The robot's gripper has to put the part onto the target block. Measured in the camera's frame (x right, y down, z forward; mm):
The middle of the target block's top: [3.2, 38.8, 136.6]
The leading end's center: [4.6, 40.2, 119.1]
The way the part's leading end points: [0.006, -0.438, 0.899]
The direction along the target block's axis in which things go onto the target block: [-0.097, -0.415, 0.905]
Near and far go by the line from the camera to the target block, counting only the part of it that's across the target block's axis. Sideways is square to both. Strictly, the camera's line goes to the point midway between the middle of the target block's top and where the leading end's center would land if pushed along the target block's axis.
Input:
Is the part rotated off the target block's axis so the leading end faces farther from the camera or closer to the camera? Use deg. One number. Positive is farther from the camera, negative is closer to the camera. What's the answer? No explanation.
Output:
-0.4
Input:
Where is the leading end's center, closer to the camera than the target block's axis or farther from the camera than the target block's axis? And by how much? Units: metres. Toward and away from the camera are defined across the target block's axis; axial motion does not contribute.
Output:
0.0059 m closer
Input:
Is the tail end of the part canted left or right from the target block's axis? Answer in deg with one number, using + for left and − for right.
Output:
6.1
